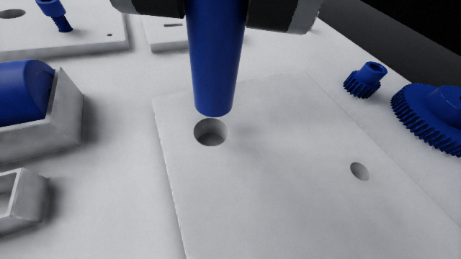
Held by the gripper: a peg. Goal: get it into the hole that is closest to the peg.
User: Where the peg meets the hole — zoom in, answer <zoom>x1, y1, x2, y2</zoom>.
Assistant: <zoom>70, 0, 320, 250</zoom>
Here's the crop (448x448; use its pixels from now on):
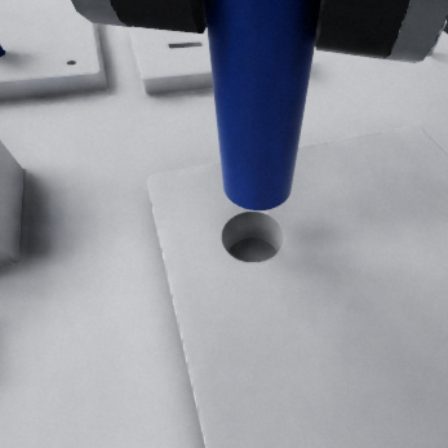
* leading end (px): (257, 185)
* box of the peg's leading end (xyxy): [223, 162, 291, 212]
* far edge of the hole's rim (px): (254, 211)
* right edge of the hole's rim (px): (284, 236)
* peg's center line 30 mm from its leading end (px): (261, 52)
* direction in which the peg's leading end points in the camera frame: [-0.10, 0.58, 0.81]
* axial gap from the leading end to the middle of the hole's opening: 16.1 mm
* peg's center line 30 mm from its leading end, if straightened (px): (263, 52)
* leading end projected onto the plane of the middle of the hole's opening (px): (256, 225)
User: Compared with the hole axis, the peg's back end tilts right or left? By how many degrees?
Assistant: 0 degrees
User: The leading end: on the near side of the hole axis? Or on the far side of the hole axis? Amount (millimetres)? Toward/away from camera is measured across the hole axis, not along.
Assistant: far side, 3.3 mm
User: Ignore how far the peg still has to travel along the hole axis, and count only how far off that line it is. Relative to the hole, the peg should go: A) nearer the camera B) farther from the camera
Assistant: A
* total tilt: 0 degrees
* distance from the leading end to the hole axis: 3.3 mm
